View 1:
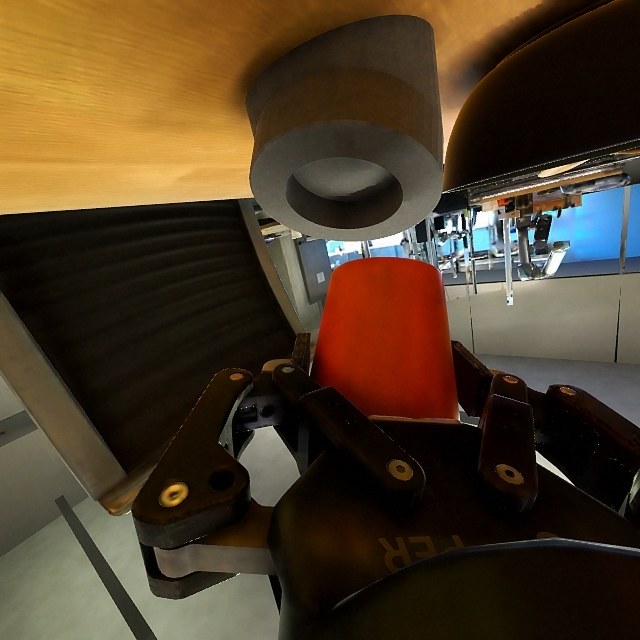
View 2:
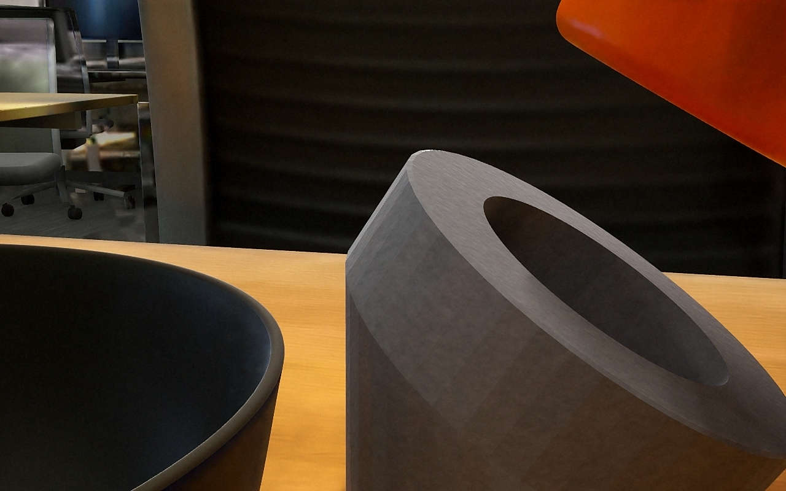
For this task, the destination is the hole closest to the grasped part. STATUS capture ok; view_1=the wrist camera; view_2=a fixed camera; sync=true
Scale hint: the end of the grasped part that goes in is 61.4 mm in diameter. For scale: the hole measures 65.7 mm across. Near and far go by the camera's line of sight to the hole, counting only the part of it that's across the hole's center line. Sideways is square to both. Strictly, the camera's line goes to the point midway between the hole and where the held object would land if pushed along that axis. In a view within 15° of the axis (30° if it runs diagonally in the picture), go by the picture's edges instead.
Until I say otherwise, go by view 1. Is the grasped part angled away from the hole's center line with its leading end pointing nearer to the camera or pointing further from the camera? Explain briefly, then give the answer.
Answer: If it were straight, the grasped part would be seen about 69° from end-on
It's seen about 74° from end-on
Its rear end leans 74 - 69 = 5° further from the camera, so its leading end points nearer to the camera
Answer: Nearer
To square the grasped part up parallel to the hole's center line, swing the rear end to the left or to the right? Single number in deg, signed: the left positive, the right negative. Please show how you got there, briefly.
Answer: Leading end at x=385, y=272
50 mm back along its center line: x=380, y=367
If it were straight, that would be at x=380, y=367
The difference has a component of 0.6 px to the right
At about 2.02 px/mm, that's 0.6 / 2.02 = 0.3 mm
Its rear end leans asin(0.3 / 50) = 0° that way
Answer: 0
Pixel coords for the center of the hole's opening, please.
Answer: x=343, y=200
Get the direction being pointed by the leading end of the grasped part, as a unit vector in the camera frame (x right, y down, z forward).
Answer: [0.08, -0.99, 0.11]
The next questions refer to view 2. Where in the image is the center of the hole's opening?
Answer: x=605, y=284
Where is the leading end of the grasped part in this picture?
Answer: x=677, y=103
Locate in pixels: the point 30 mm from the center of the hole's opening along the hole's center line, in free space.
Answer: x=690, y=176
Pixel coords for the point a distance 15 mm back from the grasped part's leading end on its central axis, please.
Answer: x=723, y=32
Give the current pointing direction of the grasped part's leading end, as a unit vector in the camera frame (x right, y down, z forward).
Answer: [-0.48, 0.83, 0.29]
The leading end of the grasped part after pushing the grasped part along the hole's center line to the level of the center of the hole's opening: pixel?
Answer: x=548, y=275
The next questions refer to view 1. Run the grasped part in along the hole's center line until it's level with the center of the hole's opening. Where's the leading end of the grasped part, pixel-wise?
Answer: x=388, y=201
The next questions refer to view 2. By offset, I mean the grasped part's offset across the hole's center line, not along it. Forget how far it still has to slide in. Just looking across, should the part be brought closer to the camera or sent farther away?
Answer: farther away
